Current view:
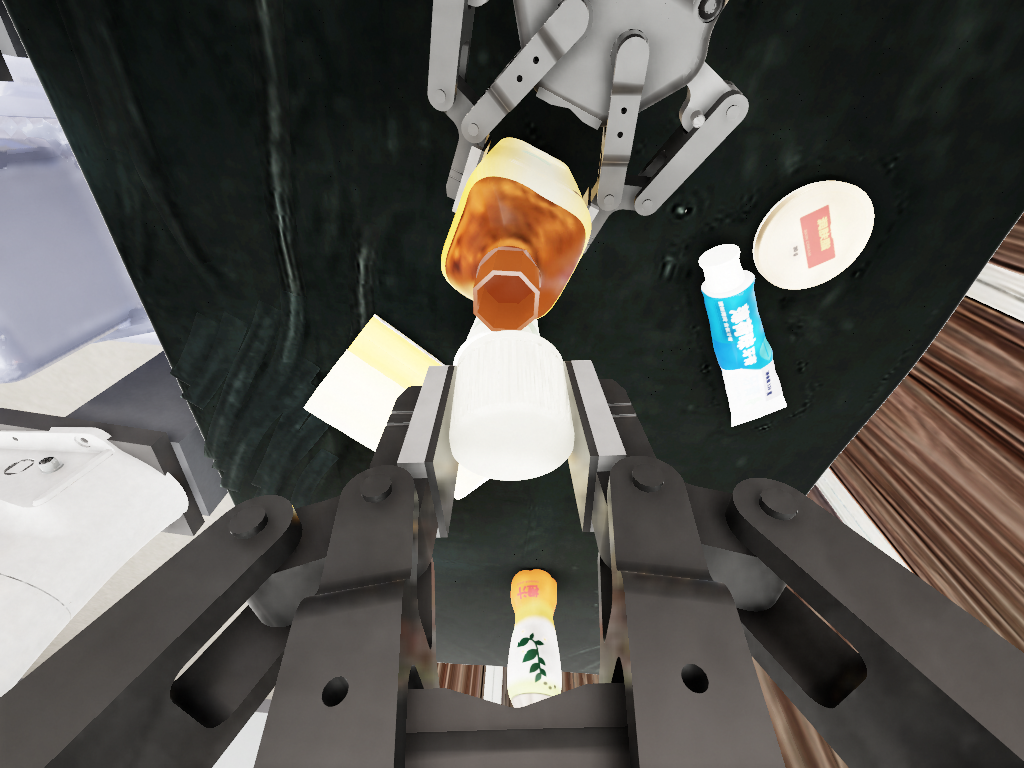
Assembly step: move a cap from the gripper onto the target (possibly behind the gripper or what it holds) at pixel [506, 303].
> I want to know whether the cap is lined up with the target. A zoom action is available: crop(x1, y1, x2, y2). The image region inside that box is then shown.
crop(360, 210, 660, 510)
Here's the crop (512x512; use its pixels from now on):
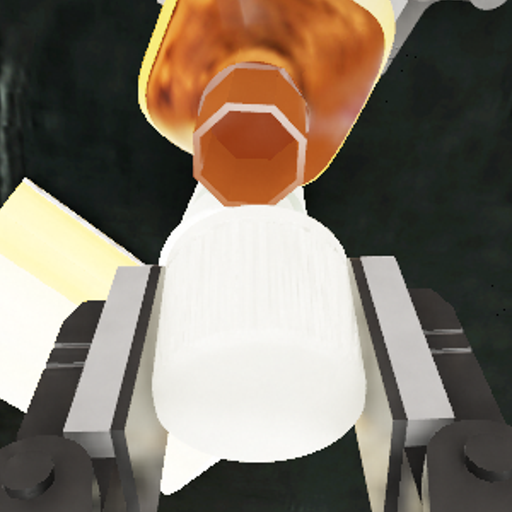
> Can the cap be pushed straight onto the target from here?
Not yet. Tilt the cap's tail end 4 degrees to the left and 9 degrees nearer to the camera, pivoting on its leading end. Shift the cap 3.5 mm to the left and 5.1 mm nearer to the camera. Then push it straight on.
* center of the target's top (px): (249,158)
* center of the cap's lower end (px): (256,277)
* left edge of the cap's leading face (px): (164,272)
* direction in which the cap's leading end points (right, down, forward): [-0.02, -0.70, 0.71]
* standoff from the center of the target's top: 33.7 mm
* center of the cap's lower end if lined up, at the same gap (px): (237,247)
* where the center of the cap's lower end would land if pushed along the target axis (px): (264,184)
